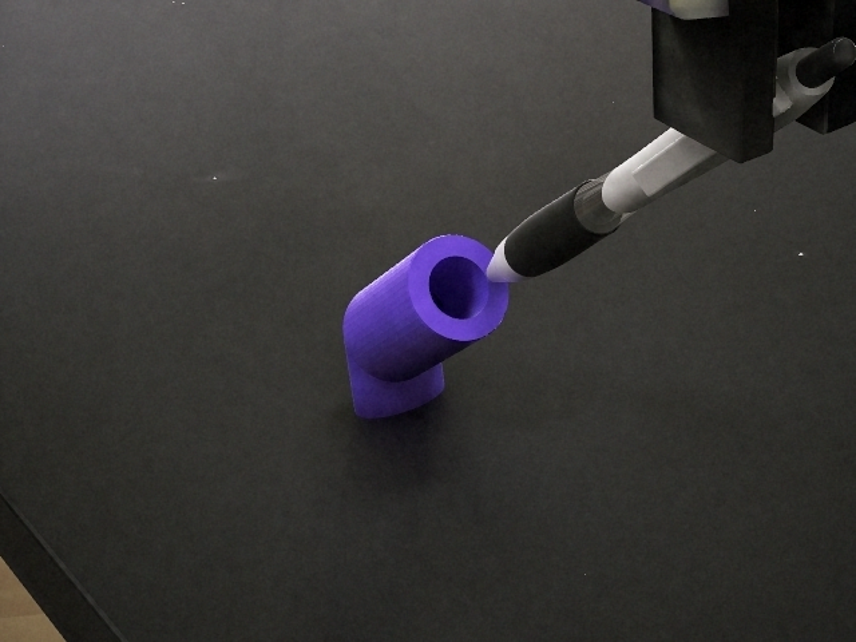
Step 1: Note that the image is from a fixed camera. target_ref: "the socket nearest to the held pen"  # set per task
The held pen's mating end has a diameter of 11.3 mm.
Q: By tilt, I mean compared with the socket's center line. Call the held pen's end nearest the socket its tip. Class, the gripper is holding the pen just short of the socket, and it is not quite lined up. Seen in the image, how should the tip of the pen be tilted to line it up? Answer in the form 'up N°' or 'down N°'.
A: down 2°
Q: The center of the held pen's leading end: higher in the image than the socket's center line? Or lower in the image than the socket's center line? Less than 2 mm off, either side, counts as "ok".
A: Higher
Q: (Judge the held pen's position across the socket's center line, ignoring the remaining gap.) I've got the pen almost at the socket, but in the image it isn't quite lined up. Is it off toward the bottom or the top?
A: top
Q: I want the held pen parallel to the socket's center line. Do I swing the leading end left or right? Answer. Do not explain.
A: Left
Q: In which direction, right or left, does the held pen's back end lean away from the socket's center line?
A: Left
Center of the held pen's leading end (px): [494, 273]
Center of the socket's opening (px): [459, 287]
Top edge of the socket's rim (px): [458, 256]
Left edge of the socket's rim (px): [428, 284]
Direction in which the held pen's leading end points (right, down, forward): [-0.33, 0.21, 0.92]
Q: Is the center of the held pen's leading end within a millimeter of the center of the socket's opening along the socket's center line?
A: Yes
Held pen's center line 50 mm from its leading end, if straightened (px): [601, 204]
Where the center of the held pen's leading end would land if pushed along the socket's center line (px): [494, 273]
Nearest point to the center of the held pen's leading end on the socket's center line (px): [459, 287]
